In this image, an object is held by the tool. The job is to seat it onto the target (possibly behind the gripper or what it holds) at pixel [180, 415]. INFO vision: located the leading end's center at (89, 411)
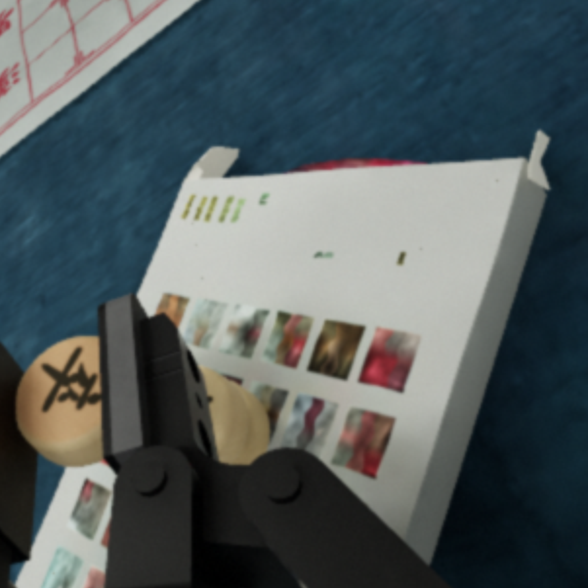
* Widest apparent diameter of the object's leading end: 126 px
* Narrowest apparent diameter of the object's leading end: 98 px
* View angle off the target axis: 39 degrees
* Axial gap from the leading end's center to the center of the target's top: 29.5 mm
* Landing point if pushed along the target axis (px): (173, 449)
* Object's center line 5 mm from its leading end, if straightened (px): (73, 404)
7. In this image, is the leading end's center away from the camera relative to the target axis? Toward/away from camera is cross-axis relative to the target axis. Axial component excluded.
No
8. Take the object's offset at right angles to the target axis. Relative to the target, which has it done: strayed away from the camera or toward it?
toward
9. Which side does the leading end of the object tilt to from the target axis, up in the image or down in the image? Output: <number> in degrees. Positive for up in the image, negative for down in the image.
-16
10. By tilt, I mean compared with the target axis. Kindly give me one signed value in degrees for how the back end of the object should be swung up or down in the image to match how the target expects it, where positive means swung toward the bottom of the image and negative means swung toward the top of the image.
+16°
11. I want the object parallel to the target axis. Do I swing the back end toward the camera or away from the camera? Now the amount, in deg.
Away, 7 degrees
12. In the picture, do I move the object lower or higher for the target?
Move it higher in the picture.
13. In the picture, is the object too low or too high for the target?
It's too low in the picture.
